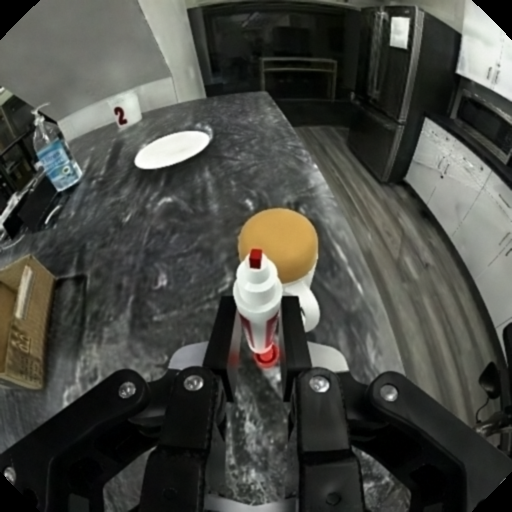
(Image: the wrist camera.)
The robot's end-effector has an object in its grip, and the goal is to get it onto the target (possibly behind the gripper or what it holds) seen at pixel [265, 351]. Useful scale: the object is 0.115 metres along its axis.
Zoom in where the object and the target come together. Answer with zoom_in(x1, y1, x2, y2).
zoom_in(210, 290, 310, 390)
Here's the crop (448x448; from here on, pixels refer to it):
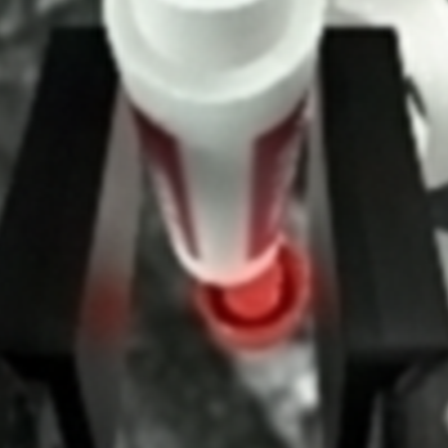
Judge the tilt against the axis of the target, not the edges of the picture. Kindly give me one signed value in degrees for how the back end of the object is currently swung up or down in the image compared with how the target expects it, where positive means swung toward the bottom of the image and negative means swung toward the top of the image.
+4.3°
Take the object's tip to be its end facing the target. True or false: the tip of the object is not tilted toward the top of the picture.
False
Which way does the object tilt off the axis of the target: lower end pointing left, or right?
left
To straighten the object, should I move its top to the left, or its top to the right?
Top to the left
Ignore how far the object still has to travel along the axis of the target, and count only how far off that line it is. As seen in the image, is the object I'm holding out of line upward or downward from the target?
upward
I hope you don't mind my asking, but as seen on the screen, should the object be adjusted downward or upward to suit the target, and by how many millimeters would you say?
Downward, 6.3 mm
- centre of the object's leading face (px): (226, 234)
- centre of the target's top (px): (249, 274)
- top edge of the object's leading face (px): (226, 183)
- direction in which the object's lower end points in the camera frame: [0.03, 0.54, 0.84]
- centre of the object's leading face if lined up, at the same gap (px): (249, 271)
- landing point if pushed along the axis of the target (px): (227, 237)
